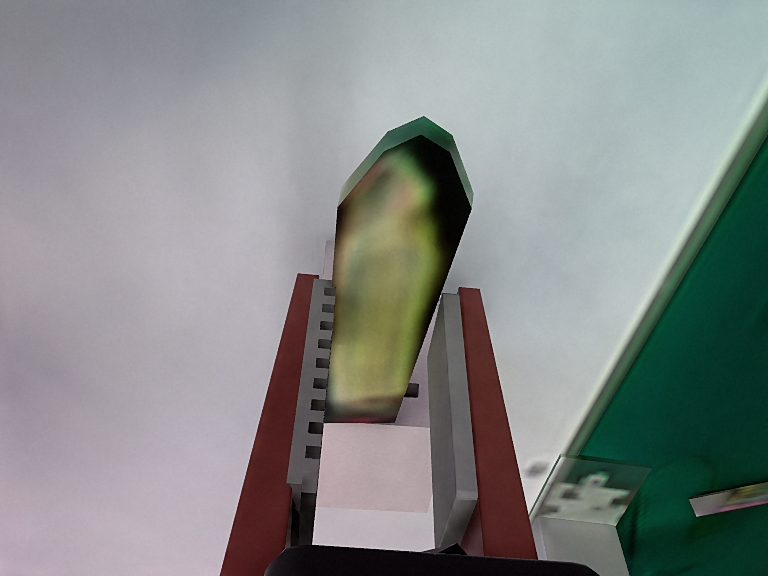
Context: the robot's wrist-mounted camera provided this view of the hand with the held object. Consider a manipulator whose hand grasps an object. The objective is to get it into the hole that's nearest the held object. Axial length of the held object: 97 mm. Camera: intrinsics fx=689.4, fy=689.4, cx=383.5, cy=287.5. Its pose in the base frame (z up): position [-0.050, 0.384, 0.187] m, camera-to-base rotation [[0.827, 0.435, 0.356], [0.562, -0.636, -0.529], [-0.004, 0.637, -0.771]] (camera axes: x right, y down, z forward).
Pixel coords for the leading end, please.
(359, 416)
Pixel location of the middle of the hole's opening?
(381, 389)
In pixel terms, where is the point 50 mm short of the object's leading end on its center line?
(379, 311)
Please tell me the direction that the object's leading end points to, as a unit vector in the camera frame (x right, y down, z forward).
[-0.10, 0.55, 0.83]
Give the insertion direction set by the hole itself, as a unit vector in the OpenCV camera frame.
[-0.12, 0.77, 0.63]
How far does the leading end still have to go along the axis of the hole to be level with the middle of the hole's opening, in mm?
1.4 mm
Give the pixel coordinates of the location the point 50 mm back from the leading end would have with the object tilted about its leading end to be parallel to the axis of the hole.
(382, 255)
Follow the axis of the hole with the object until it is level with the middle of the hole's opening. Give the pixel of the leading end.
(359, 420)
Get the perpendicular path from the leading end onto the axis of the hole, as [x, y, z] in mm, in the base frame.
[4.9, 2.5, -10.8]
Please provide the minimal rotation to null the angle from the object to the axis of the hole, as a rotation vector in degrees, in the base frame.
[-15, -8, 0]
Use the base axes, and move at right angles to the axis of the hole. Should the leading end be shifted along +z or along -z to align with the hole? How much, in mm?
-z, 10.8 mm
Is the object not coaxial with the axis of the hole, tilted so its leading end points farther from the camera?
Yes
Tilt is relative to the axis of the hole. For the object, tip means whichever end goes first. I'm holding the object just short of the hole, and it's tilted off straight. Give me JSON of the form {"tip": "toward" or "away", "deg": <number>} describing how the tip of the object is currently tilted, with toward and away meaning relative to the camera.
{"tip": "away", "deg": 17}
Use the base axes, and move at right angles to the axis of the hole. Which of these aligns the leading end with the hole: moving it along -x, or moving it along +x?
+x
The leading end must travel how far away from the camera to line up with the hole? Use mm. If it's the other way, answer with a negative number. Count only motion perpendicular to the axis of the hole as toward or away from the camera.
11.3
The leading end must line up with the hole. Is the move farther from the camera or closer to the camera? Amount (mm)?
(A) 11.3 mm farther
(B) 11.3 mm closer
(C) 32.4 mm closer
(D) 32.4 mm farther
A
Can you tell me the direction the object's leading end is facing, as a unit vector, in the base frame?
[0.45, -0.85, -0.29]
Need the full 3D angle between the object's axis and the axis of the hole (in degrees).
17°
